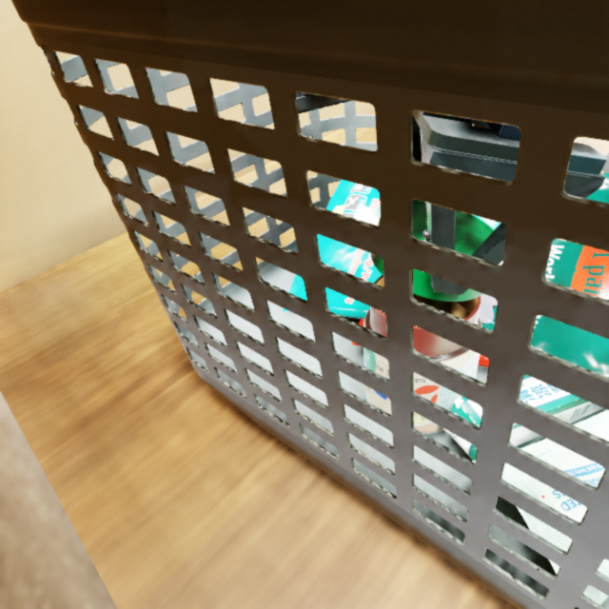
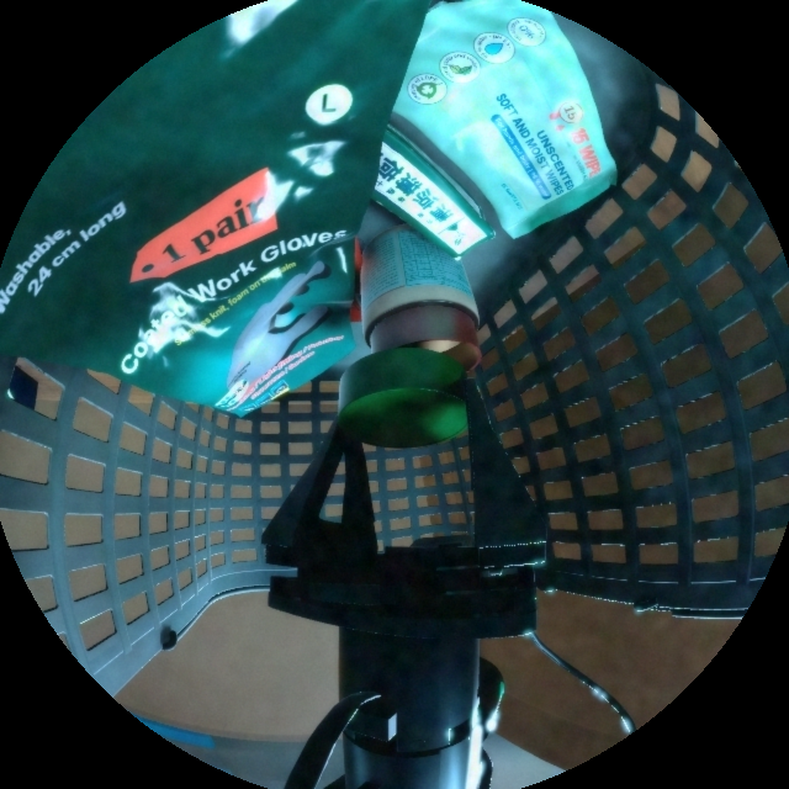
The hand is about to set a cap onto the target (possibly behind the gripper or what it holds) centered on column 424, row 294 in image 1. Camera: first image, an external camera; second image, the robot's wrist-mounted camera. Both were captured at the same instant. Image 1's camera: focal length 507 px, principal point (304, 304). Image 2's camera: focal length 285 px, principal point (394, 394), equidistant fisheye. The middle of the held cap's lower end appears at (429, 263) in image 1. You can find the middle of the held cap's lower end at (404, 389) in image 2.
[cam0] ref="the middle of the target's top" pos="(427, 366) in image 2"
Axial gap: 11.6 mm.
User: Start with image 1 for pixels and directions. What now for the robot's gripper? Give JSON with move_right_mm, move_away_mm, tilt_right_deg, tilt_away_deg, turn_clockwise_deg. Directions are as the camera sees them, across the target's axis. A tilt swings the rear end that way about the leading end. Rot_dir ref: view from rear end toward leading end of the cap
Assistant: {"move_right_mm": -1.8, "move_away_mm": -13.8, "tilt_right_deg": -13, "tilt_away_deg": -1, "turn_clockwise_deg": 0}
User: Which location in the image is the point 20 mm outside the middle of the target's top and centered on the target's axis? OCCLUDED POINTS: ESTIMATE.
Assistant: (426, 263)
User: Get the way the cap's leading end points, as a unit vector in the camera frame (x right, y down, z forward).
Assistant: [-0.14, 0.76, 0.63]
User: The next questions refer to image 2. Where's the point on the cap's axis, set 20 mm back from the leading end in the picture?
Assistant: (406, 424)
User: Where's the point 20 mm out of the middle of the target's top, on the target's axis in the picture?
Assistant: (433, 401)
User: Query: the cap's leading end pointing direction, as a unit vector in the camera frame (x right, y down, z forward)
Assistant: [-0.03, -0.86, 0.52]
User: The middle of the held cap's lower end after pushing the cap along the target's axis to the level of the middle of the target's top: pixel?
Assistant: (402, 369)
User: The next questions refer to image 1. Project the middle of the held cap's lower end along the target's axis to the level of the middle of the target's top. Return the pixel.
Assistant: (428, 280)
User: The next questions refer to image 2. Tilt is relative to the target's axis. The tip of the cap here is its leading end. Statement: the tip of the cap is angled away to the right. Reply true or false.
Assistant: true
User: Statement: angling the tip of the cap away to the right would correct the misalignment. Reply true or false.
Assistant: false
